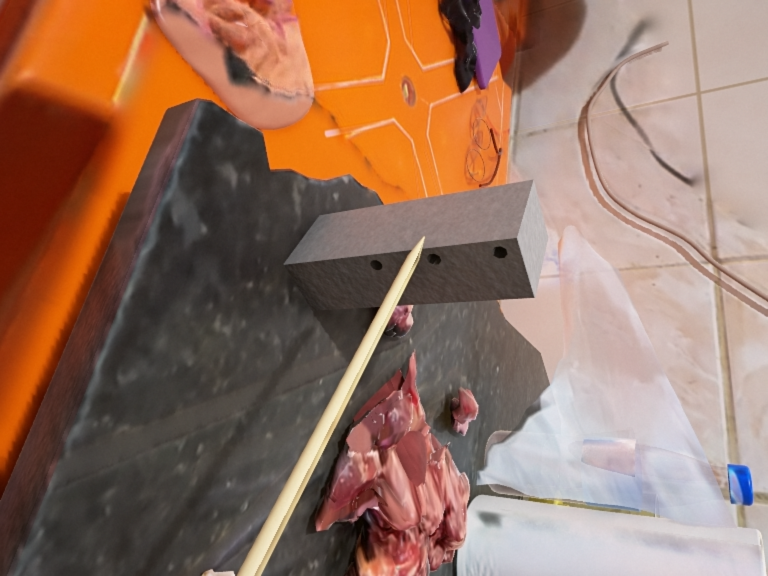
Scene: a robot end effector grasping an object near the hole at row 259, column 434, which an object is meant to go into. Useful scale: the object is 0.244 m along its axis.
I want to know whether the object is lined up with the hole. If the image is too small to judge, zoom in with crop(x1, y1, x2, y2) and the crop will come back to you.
crop(380, 190, 480, 290)
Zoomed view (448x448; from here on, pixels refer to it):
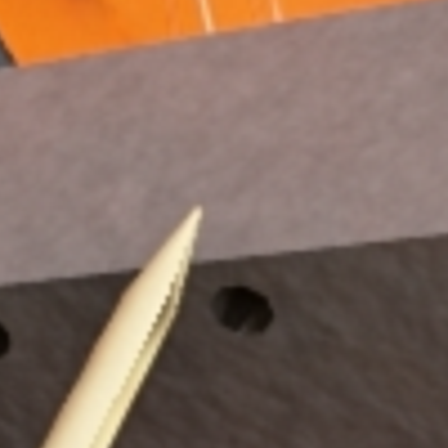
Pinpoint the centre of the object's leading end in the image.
(197, 211)
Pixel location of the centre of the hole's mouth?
(242, 310)
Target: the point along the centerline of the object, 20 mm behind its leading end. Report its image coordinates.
(133, 335)
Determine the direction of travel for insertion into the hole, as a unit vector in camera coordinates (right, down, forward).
[0.34, -0.66, 0.67]
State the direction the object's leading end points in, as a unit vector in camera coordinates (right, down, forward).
[0.33, -0.60, 0.73]
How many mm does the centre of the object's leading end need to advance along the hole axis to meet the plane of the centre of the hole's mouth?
1.0 mm
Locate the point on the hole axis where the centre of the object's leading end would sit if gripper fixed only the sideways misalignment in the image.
(239, 317)
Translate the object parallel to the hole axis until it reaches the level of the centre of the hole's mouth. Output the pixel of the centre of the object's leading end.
(200, 204)
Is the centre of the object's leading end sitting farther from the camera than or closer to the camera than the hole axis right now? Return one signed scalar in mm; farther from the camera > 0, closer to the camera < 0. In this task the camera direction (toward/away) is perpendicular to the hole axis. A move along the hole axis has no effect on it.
-9.8
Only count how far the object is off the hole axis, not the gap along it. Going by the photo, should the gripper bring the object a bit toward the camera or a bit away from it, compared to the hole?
A bit away from the camera, 9.8 mm.
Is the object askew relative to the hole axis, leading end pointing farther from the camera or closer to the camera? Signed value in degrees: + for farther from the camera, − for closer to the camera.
4
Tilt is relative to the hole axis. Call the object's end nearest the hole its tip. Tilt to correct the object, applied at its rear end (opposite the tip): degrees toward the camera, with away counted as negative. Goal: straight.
-4°
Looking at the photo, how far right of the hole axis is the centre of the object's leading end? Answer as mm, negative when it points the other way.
-7.7
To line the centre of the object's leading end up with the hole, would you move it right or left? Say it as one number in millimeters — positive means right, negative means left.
7.7
